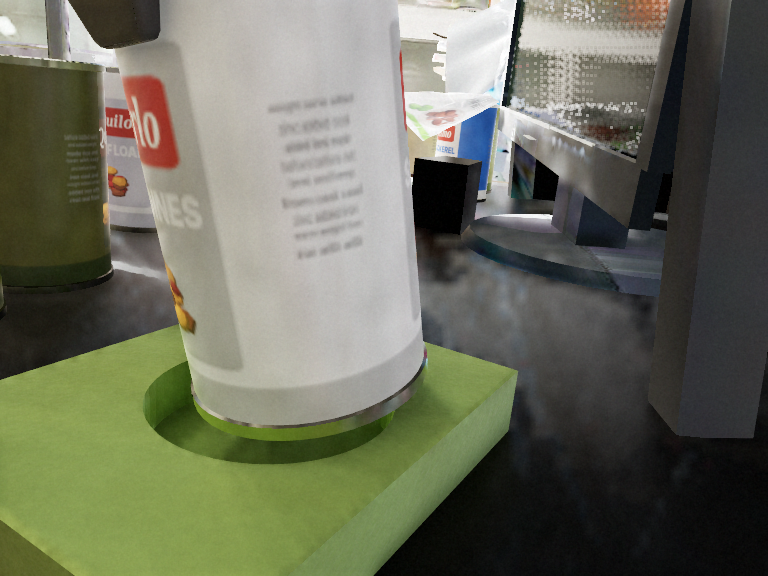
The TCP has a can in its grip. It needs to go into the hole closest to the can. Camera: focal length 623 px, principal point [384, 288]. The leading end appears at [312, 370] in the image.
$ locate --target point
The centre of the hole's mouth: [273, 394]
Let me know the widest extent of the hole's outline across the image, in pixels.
253 px
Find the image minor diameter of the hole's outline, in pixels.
117 px
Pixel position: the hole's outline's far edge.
[278, 346]
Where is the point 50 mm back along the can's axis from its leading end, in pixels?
[278, 152]
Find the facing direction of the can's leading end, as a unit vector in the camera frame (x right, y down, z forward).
[0.09, 0.92, 0.37]
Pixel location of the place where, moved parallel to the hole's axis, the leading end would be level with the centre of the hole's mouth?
[310, 391]
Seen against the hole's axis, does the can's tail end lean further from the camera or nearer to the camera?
Nearer
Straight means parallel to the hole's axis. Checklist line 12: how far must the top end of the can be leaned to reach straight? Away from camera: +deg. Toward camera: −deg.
4°
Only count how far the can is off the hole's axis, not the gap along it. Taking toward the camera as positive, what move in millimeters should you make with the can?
1.9 mm
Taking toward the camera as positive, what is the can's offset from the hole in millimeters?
-1.9 mm
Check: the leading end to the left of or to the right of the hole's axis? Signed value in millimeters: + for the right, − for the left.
+8.4
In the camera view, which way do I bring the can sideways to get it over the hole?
To the left
